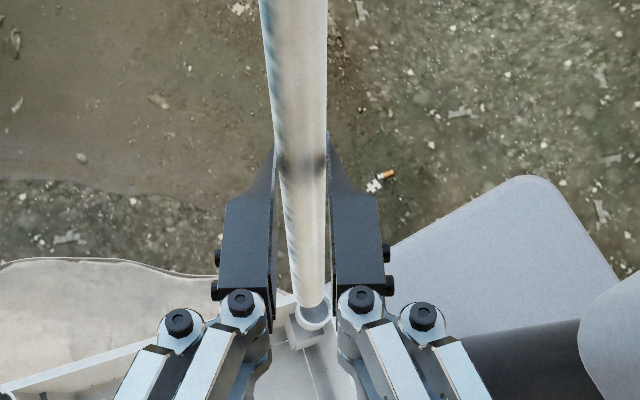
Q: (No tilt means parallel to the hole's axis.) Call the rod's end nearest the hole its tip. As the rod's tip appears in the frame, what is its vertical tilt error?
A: Tip tilted down
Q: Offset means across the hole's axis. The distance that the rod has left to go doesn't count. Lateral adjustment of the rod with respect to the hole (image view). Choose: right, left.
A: Right
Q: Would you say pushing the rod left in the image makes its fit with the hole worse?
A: Yes
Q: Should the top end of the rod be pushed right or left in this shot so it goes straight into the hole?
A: Right.
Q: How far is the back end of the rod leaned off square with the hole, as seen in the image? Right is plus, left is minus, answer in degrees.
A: -4°
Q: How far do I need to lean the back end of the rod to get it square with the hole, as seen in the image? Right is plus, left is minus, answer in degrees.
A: 4°
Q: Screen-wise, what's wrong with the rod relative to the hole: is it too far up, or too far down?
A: It's too far up on the screen.
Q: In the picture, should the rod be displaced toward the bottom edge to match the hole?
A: Yes
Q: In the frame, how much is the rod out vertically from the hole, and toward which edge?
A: 4.8 mm, toward the top edge
